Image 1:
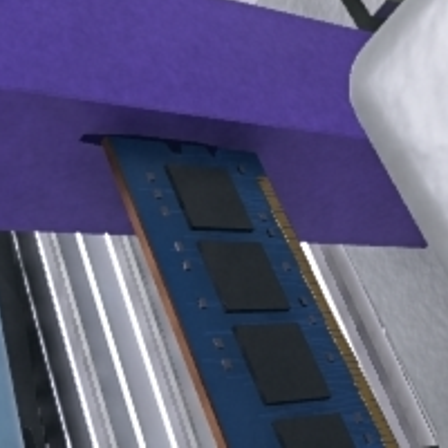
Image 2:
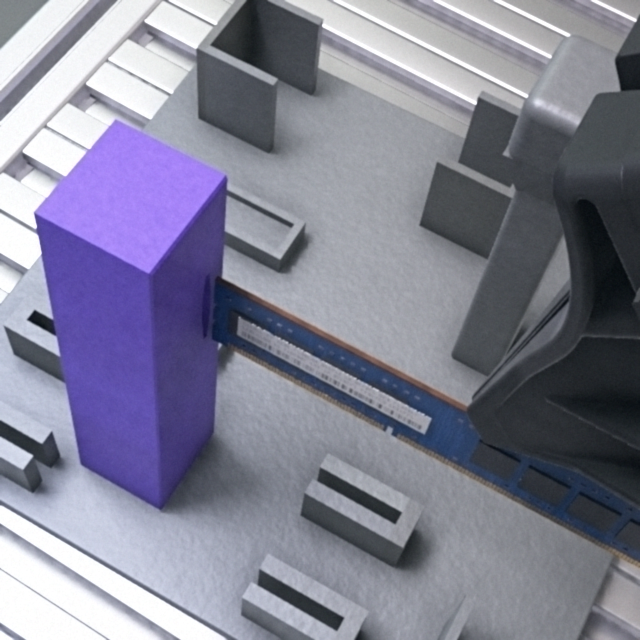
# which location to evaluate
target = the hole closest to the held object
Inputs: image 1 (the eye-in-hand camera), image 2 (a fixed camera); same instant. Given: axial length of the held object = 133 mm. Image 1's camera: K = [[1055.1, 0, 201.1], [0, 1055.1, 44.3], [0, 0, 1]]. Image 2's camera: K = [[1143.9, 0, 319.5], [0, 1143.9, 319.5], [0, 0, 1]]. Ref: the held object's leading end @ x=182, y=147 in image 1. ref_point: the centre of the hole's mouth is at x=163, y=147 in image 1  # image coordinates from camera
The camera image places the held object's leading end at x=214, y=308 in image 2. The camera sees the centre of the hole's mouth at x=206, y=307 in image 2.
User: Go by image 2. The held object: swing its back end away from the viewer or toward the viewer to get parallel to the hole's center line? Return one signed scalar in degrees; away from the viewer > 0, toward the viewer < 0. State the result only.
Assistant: -1
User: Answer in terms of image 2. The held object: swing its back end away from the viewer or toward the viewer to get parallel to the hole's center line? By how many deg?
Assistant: 1° toward
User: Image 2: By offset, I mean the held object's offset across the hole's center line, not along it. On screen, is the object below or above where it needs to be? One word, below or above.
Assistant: above
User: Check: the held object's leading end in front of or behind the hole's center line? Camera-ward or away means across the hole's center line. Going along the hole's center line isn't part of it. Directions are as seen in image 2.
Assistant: Behind
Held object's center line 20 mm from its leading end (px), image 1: x=230, y=255
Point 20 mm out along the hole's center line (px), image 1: x=208, y=255
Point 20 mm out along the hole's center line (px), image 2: x=272, y=343
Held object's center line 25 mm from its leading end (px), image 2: x=297, y=352
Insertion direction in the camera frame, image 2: [-0.87, -0.46, 0.17]
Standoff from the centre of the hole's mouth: 1.4 mm
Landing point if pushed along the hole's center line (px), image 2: x=209, y=306
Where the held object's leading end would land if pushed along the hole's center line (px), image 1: x=179, y=140
